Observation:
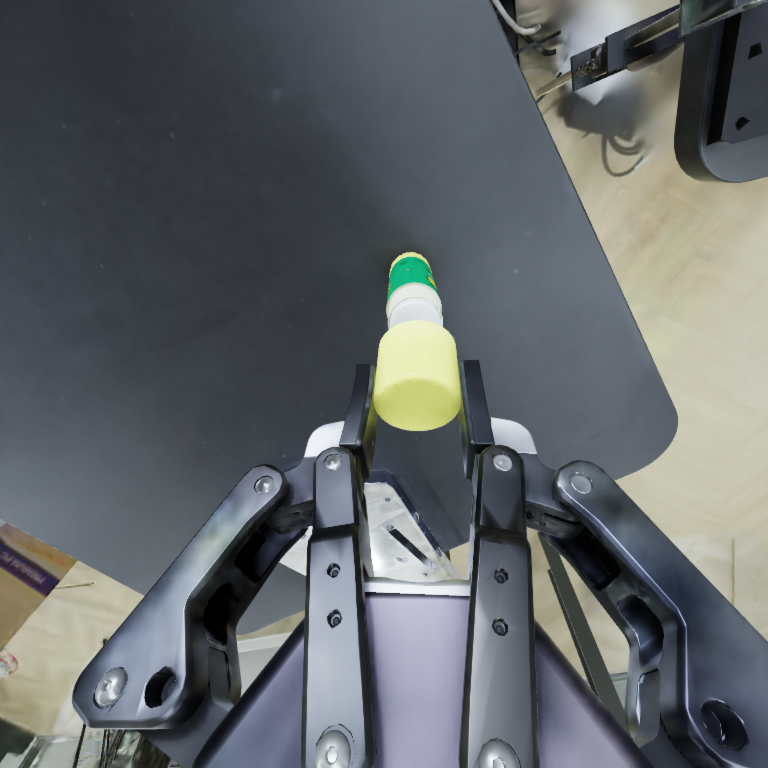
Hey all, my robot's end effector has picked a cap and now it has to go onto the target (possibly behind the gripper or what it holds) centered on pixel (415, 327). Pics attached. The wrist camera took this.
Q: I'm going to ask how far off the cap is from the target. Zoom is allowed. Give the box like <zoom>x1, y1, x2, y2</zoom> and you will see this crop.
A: <zoom>340, 280, 520, 460</zoom>
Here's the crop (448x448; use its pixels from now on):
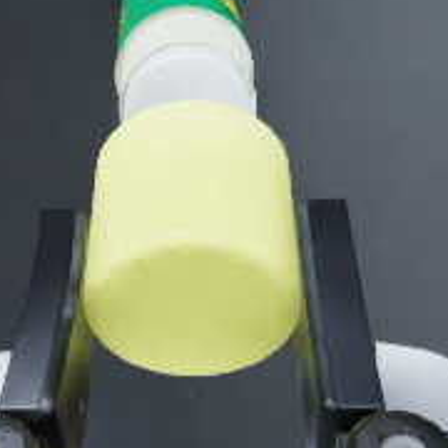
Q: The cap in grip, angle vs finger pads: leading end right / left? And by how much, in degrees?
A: 1 degree right
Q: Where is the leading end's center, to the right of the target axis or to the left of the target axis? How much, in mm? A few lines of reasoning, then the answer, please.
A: Leading end at x=191, y=177, target at x=187, y=118
Gap along the axis ≈ 29.9 mm
Pushed straight on, it lands at x=185, y=110
Its miss has a component of 1.9 px left
Scale that way ≈ 5.24 px/mm
Offset = 1.9 / 5.24 = 0.4 mm
=> 0.4 mm left
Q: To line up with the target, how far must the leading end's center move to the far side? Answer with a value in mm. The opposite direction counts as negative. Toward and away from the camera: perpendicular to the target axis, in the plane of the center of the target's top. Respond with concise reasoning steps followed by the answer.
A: Leading end at x=191, y=177, target at x=187, y=118
Gap along the axis ≈ 29.9 mm
Pushed straight on, it lands at x=185, y=110
Its miss has a component of 7.7 px to the near side
Scale that way ≈ 4.92 px/mm
Offset = 7.7 / 4.92 = 1.6 mm
=> 1.6
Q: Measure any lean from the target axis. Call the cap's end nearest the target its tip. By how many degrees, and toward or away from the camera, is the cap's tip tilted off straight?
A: 16 degrees, toward the camera.
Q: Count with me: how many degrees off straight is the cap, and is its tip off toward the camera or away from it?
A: 16 degrees, toward the camera.
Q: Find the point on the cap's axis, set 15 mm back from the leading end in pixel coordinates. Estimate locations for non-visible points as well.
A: x=191, y=243
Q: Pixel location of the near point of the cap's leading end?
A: x=181, y=99
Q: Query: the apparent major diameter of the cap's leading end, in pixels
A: 192
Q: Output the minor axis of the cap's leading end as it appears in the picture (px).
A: 143
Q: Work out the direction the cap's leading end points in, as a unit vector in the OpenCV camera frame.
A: [0.07, -0.73, 0.68]
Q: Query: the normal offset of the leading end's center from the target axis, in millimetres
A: 1.6
